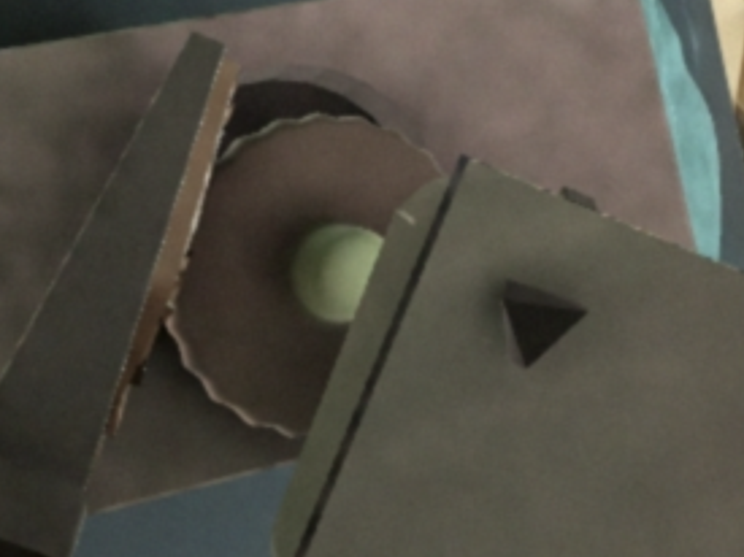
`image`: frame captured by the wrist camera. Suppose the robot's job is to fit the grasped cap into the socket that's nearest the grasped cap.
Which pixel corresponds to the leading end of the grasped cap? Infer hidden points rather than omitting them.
(316, 271)
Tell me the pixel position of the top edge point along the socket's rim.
(300, 64)
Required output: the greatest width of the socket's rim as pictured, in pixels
315
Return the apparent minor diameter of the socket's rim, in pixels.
303
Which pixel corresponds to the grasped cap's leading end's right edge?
(465, 271)
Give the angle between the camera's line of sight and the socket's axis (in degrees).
9
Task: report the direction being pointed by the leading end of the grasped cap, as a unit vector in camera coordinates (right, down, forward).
[-0.28, 0.23, 0.93]
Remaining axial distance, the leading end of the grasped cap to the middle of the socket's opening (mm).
Can't tell exactly when looking along the axis: roughly 1 to 21 mm. A look from the side would help.
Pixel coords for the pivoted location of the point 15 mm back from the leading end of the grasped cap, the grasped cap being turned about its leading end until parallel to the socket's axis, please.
(339, 270)
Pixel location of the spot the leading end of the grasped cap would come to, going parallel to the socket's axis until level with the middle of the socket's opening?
(310, 271)
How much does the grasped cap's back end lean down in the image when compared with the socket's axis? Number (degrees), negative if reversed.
1
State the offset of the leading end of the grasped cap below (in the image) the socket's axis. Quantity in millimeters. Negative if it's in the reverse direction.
6.4
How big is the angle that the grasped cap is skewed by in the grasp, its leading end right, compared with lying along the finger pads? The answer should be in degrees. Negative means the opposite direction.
0
